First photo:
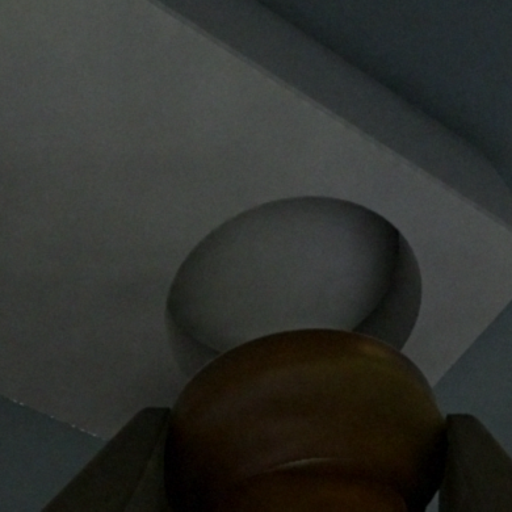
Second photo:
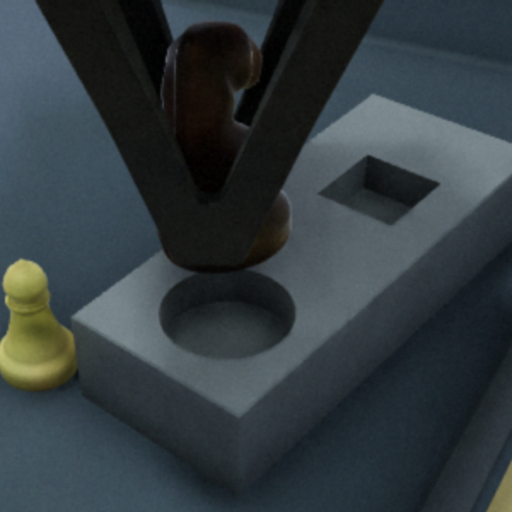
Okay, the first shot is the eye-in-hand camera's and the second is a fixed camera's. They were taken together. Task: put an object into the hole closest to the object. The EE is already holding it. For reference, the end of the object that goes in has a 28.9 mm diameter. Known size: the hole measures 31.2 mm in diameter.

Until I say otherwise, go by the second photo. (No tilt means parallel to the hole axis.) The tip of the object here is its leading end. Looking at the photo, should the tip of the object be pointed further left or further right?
It should be pointed further left.
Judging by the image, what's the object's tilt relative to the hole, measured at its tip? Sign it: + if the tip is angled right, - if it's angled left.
7°
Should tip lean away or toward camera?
away
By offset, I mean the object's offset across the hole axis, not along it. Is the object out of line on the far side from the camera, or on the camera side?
On the far side from the camera, 2.9 mm.
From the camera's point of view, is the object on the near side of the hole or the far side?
The far side.
